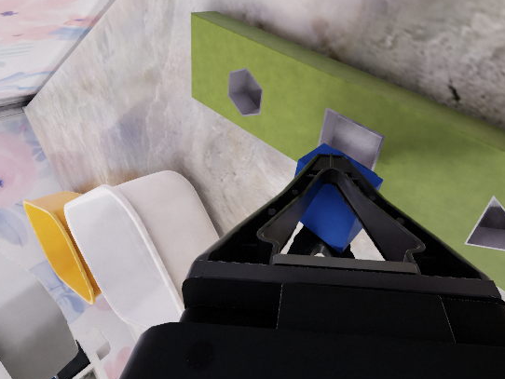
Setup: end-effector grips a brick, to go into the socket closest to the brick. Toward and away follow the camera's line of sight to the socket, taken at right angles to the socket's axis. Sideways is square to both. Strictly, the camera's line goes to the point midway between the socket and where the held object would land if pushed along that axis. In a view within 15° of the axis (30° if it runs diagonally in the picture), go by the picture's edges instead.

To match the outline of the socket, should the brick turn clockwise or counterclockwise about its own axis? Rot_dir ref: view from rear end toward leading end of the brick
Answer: Counterclockwise
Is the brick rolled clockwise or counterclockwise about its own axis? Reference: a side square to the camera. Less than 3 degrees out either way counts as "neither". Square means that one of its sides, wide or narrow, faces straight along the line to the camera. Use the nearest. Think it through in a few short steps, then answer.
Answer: Across its leading end, its midline runs from (326, 166) to (372, 197)
Square to the camera, that would run from (330, 160) to (367, 203)
So it's rolled about 21° counterclockwise
So: Counterclockwise
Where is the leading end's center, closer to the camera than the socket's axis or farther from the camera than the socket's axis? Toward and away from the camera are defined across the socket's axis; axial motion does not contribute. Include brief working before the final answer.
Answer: Leading end at (348, 181), socket at (346, 148)
Gap along the axis ≈ 17.9 mm
Pushed straight in, it lands at (365, 165)
Its miss has a component of 3.9 px closer to the camera
Scale that way ≈ 1.47 px/mm
Offset = 3.9 / 1.47 = 2.7 mm
So: Closer
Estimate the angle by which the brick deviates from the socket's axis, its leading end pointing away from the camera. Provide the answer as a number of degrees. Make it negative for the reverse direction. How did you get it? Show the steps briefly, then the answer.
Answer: If it were straight, the brick would be seen about 43° from end-on
It's seen about 44° from end-on
Its rear end leans 44 - 43 = 1° farther from the camera, so its leading end points closer to the camera
So: -1
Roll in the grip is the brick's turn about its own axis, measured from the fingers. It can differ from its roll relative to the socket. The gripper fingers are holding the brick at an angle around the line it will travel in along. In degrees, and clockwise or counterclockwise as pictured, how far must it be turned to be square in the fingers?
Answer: 8 degrees, counterclockwise
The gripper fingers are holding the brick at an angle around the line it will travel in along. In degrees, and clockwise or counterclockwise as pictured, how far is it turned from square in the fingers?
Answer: 8 degrees, clockwise
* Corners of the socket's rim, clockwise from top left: (327, 109), (382, 137), (365, 187), (316, 158)
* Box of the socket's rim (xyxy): [316, 109, 382, 187]
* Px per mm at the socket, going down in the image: 1.9
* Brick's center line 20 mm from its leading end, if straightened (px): (325, 202)
